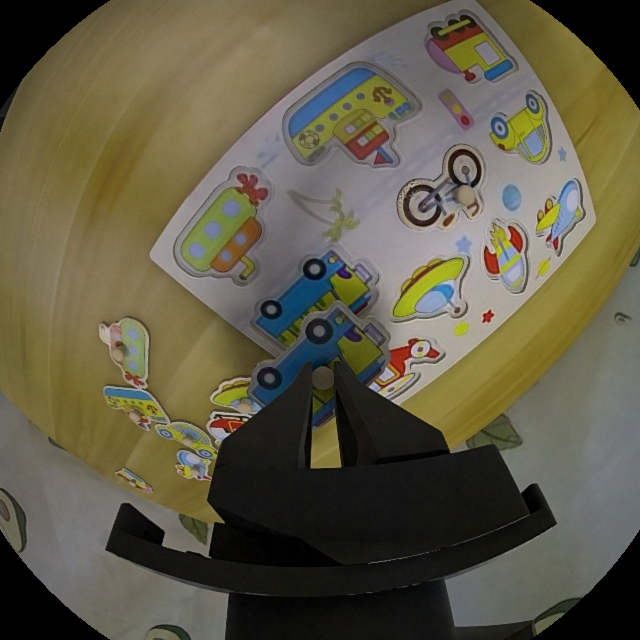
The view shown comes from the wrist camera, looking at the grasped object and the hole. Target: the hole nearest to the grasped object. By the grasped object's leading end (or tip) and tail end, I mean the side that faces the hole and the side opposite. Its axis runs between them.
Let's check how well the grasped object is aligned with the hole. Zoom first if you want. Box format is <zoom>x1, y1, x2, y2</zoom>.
<zoom>220, 190, 490, 460</zoom>
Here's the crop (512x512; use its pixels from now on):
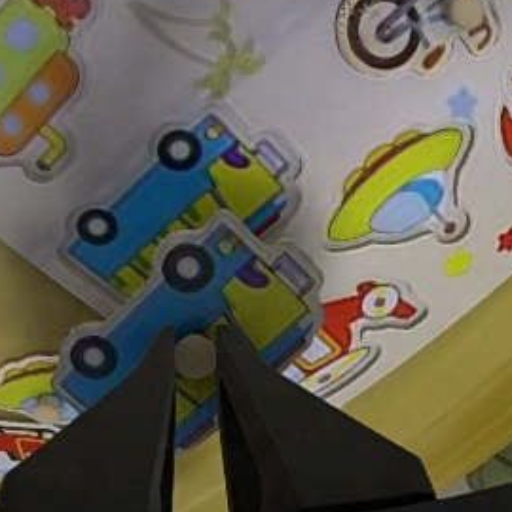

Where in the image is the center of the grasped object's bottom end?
(192,338)

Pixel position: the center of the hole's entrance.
(183,219)

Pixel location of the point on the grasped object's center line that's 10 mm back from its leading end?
(193,353)

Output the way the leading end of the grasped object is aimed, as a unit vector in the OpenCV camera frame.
[-0.04, -0.21, 0.98]

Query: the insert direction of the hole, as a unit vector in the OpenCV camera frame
[-0.06, -0.47, 0.88]

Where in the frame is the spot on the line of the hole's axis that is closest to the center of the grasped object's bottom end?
(189,272)

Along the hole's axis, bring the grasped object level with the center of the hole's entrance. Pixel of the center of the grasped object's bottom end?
(186,278)

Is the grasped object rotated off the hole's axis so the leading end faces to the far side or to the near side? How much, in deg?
16° to the far side

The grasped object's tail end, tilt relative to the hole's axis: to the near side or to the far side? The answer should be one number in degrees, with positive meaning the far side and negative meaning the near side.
-16

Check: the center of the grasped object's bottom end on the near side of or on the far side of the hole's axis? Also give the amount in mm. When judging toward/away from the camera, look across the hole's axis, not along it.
22.0 mm to the far side

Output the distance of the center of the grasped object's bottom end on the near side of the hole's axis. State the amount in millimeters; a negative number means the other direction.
-22.0
